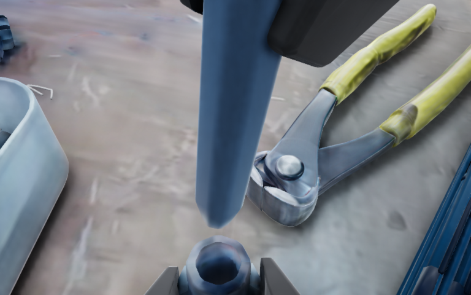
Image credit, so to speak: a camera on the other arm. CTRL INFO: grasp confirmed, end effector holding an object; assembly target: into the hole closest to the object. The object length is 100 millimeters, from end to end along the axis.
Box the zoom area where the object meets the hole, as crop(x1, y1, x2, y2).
crop(90, 35, 350, 295)
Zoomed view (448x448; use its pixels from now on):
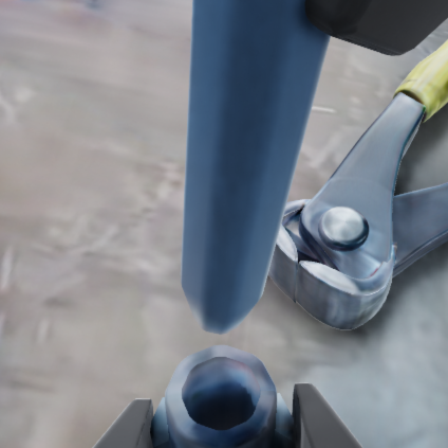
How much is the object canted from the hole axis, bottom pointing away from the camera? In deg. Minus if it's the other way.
5
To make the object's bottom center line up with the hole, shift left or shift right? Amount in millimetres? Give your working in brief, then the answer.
Bottom at (218, 310), hole at (221, 392)
Gap along the axis ≈ 9.4 mm
Pushed straight in, it lands at (219, 346)
Its miss has a component of 1.3 px left
Scale that way ≈ 7.28 px/mm
Offset = 1.3 / 7.28 = 0.2 mm
Final answer: 0.2 mm right
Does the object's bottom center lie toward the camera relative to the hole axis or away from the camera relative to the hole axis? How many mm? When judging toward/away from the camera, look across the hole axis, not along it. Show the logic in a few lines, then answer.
Bottom at (218, 310), hole at (221, 392)
Gap along the axis ≈ 9.4 mm
Pushed straight in, it lands at (219, 346)
Its miss has a component of 46.4 px away from the camera
Scale that way ≈ 6.67 px/mm
Offset = 46.4 / 6.67 = 7.0 mm
Final answer: 7.0 mm away
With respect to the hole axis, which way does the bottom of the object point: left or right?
Left
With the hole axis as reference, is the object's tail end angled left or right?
Right
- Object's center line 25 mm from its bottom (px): (235, 200)
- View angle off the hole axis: 25°
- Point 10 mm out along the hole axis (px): (220, 356)
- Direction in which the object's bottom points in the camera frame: [-0.10, 0.58, 0.81]
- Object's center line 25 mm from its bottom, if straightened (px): (216, 182)
